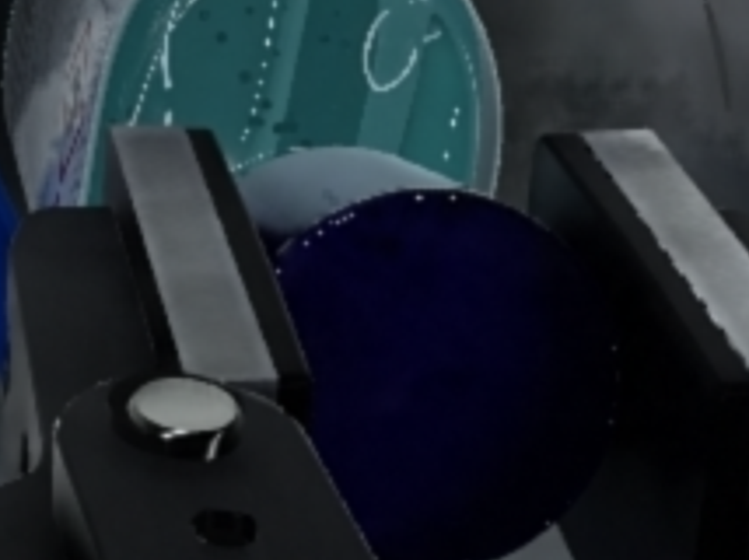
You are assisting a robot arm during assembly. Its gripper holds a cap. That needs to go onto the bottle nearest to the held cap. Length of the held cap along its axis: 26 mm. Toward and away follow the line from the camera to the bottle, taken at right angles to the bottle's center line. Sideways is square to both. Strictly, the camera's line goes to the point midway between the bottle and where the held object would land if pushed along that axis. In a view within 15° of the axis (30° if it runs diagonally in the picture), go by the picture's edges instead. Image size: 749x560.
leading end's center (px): [332, 309]
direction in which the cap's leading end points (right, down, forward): [0.00, -0.14, 0.99]
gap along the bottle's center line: 17.1 mm
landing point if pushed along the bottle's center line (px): [289, 236]
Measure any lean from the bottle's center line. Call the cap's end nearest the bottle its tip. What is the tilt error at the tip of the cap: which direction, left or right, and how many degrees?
Left, 5°
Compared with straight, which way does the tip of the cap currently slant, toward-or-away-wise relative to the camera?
Away from the camera
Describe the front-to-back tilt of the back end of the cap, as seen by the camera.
Leaning toward the camera
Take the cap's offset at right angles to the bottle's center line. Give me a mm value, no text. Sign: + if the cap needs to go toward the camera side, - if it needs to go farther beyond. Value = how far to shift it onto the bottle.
-2.0
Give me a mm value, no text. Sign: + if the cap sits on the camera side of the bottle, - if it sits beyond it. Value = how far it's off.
2.0
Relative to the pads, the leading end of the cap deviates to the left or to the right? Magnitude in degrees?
0 deg
